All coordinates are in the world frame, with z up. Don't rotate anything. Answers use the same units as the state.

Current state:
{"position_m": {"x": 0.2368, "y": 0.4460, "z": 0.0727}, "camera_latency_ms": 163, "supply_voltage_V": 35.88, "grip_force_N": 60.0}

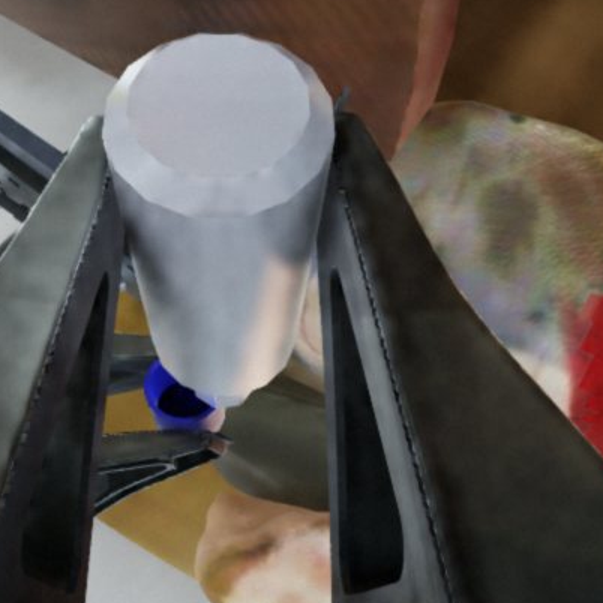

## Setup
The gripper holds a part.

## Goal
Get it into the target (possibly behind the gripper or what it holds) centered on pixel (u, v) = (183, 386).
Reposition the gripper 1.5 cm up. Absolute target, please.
{"x": 0.2368, "y": 0.4460, "z": 0.0877}
